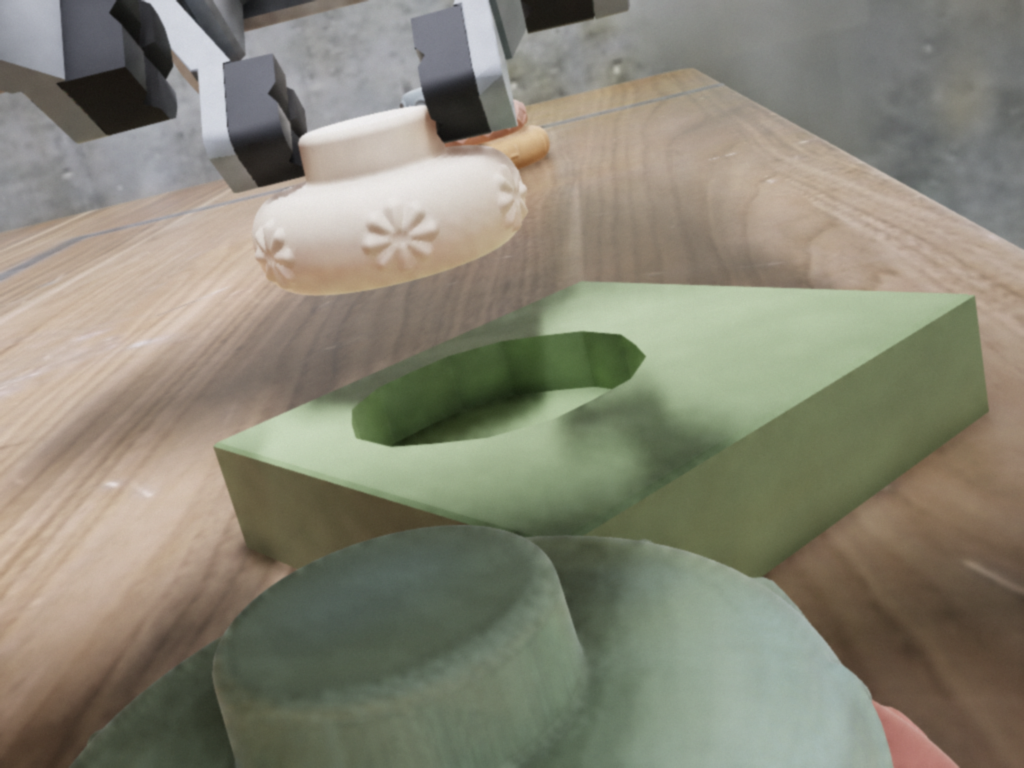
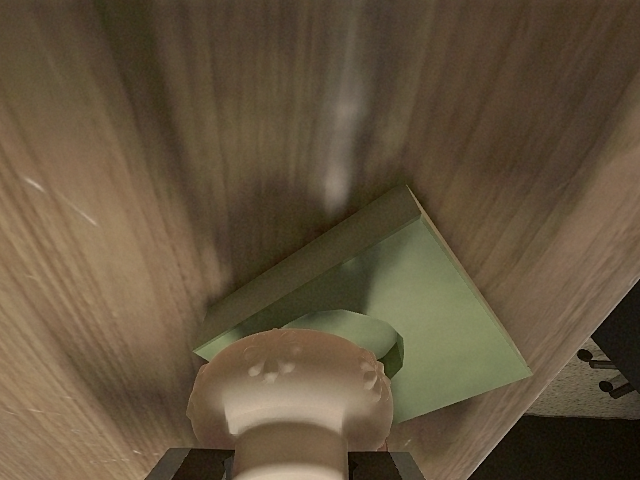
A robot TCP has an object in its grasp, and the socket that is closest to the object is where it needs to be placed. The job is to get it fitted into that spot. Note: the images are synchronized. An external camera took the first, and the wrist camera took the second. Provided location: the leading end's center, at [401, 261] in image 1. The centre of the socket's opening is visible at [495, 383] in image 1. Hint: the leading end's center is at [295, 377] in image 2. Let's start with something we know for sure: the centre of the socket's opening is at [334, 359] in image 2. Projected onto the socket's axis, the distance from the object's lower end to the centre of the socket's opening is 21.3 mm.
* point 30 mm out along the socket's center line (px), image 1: [453, 220]
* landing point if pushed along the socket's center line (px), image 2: [298, 319]
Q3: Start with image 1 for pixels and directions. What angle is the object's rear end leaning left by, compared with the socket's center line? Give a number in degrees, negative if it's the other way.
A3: -1
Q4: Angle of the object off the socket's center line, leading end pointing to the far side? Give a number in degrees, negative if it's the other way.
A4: 1
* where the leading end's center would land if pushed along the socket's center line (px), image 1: [429, 365]
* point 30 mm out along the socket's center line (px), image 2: [339, 445]
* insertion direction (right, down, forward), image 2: [-0.01, -0.57, 0.82]
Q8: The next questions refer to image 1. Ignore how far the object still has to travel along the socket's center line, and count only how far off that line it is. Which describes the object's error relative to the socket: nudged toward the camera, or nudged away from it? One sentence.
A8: It's nudged away from the camera.
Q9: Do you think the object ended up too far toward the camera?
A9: No
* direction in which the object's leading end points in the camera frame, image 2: [-0.02, -0.58, 0.82]
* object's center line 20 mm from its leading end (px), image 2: [291, 456]
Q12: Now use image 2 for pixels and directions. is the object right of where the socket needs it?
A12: no
